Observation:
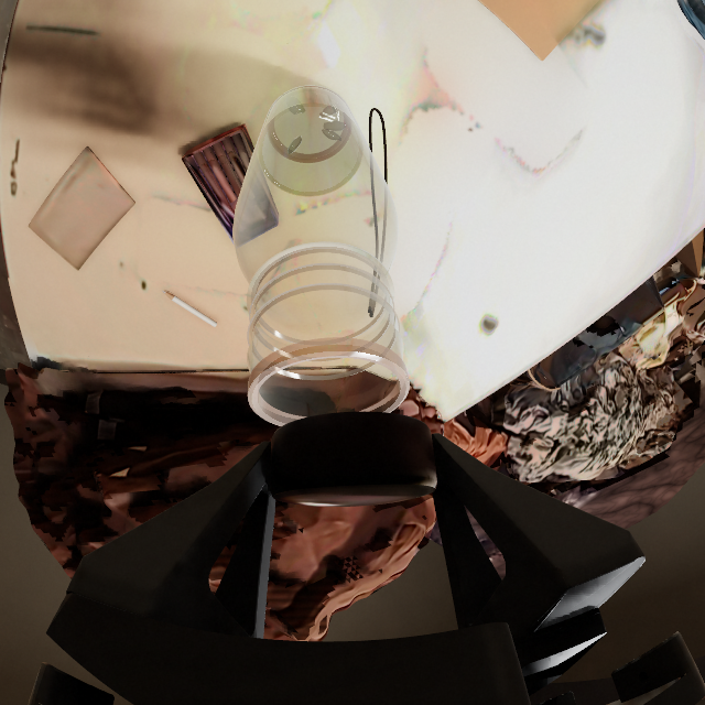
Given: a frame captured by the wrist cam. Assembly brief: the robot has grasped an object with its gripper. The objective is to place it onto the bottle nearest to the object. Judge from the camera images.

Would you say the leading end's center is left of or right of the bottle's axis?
Right
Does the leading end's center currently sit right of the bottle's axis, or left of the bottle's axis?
Right
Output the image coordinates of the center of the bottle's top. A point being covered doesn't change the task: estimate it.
(329, 401)
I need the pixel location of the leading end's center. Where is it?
(351, 439)
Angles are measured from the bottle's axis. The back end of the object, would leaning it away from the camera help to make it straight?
No
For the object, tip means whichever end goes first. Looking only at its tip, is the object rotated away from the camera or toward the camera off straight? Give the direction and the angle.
Toward the camera, 4°
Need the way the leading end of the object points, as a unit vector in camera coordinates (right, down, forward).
[-0.05, -0.85, 0.52]
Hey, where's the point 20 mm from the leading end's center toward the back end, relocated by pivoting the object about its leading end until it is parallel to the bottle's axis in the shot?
(358, 496)
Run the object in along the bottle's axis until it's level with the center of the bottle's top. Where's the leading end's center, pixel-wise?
(350, 430)
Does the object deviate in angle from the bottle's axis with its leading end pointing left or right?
Right
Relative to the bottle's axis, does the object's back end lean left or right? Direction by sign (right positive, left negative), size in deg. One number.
-4
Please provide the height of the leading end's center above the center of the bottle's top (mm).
3.6 mm
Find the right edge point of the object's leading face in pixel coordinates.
(429, 434)
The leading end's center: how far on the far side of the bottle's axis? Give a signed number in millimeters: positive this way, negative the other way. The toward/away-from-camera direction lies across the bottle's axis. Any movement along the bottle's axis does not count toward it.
+23.3
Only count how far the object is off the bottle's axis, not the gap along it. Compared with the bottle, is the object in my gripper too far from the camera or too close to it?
It's too far from the camera.
